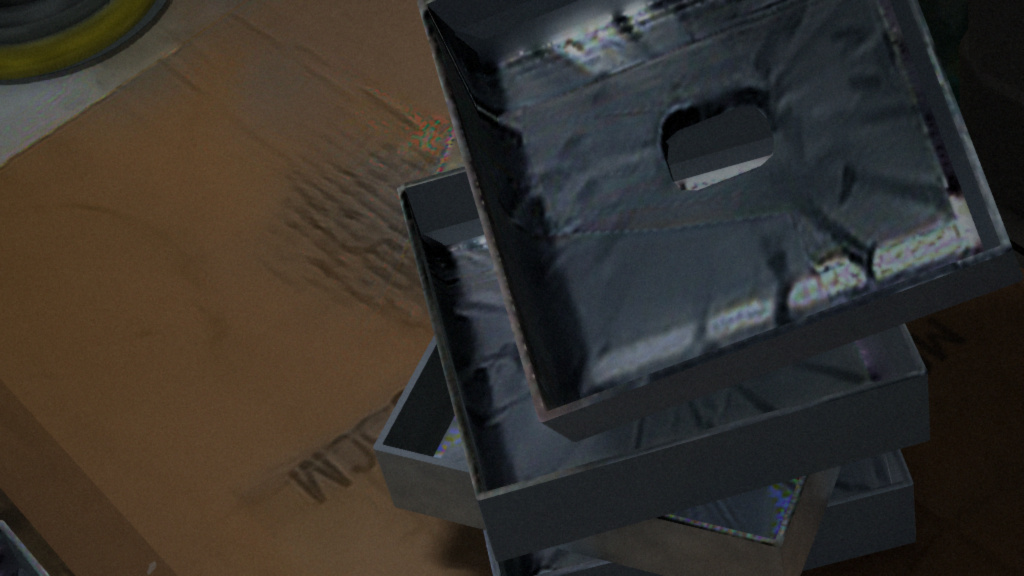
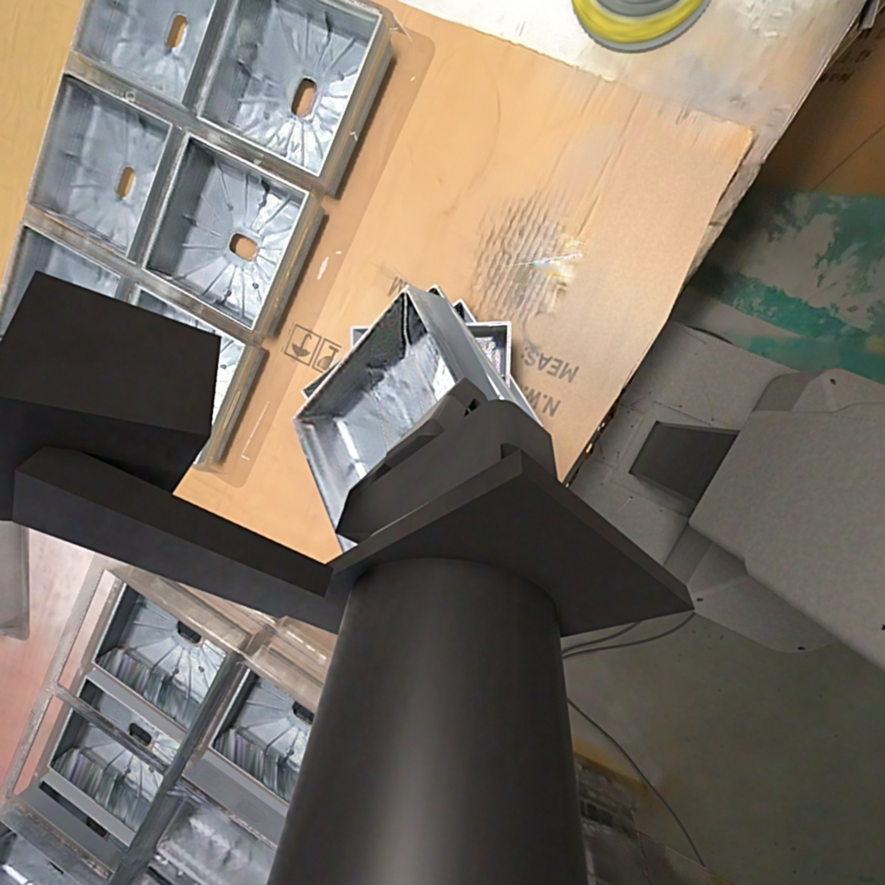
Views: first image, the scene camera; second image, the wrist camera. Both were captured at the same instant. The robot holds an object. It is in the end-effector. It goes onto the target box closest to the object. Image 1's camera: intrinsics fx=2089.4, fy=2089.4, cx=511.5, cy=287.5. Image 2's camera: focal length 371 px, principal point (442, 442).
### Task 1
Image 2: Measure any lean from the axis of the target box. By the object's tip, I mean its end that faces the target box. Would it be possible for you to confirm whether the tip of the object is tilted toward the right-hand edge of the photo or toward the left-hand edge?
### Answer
It is tilted toward the right-hand edge.
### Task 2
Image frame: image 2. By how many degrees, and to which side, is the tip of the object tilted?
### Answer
28° to the right
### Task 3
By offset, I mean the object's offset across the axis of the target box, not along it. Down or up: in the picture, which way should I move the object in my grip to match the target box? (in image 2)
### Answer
up
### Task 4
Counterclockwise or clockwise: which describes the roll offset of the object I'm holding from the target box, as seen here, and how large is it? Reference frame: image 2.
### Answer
Clockwise, 3°.
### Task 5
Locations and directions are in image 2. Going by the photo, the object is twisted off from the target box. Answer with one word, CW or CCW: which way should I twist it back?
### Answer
CCW
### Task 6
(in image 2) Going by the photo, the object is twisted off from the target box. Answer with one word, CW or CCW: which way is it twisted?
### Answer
CW
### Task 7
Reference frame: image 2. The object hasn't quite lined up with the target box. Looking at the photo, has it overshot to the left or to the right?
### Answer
It has overshot to the right.
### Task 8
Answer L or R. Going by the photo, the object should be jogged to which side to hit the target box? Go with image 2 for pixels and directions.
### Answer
L
